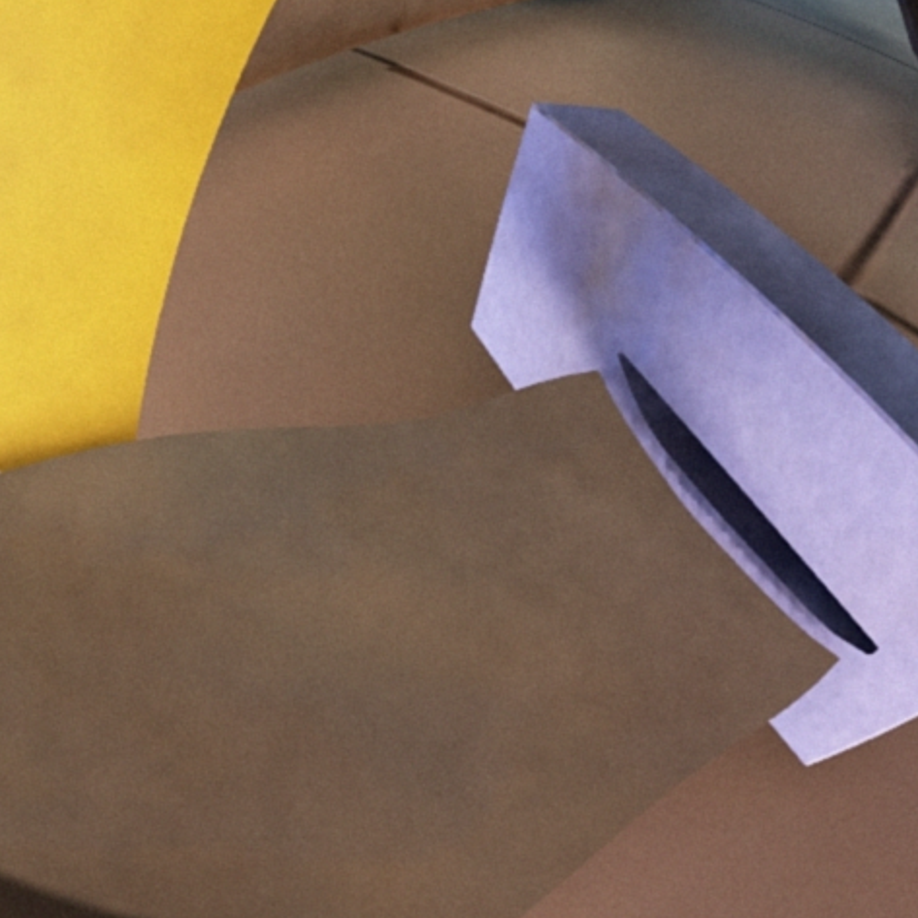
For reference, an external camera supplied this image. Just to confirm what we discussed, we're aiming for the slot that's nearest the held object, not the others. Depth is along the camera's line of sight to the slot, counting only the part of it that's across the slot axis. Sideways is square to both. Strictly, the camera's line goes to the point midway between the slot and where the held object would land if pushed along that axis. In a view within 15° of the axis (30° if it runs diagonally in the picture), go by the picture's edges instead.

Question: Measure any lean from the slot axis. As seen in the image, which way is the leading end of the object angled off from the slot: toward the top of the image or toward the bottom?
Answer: bottom
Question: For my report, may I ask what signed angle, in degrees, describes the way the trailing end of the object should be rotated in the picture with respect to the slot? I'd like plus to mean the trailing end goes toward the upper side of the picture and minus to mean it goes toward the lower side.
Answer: -3°
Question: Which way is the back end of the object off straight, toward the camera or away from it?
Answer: Toward the camera, by 7°.
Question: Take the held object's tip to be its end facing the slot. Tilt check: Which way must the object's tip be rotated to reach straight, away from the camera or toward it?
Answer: The tip must be rotated 7° toward the camera.
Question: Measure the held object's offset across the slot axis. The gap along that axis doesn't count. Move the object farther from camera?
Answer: No
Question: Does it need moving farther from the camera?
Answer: No.
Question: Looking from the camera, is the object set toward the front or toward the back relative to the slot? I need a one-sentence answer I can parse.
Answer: It is set toward the back.
